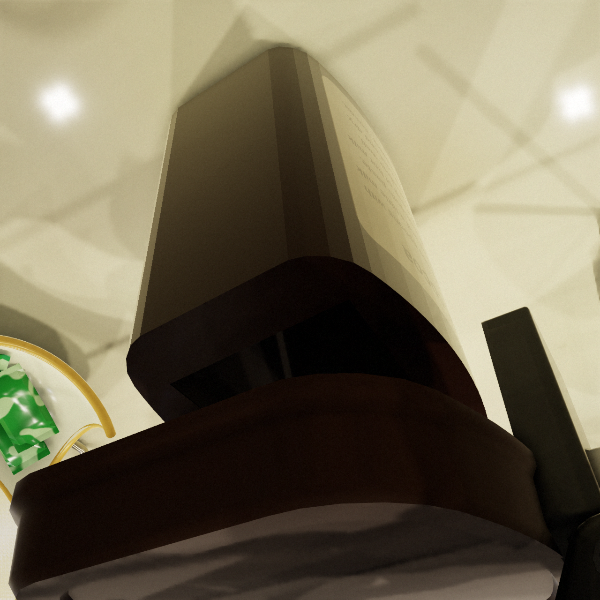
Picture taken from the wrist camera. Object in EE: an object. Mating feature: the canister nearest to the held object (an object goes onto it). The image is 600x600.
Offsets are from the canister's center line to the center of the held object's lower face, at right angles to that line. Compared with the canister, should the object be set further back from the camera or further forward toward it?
Further back
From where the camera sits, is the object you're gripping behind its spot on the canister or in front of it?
In front
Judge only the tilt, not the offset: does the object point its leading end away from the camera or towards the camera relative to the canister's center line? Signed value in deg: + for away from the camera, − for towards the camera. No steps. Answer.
-8
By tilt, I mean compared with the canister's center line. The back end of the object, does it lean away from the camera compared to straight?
Yes
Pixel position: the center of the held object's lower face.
(339, 527)
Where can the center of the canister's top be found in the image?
(331, 419)
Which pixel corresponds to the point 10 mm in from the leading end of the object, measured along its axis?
(347, 591)
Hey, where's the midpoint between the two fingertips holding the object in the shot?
(335, 384)
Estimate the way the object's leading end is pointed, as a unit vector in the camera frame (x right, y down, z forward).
[-0.09, -0.78, 0.62]
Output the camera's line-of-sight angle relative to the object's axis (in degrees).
74
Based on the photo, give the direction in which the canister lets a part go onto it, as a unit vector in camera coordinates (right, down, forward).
[-0.08, -0.69, 0.72]
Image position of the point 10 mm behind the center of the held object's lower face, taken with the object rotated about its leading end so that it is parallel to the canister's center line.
(347, 589)
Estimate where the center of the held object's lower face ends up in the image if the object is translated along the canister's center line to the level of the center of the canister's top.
(320, 376)
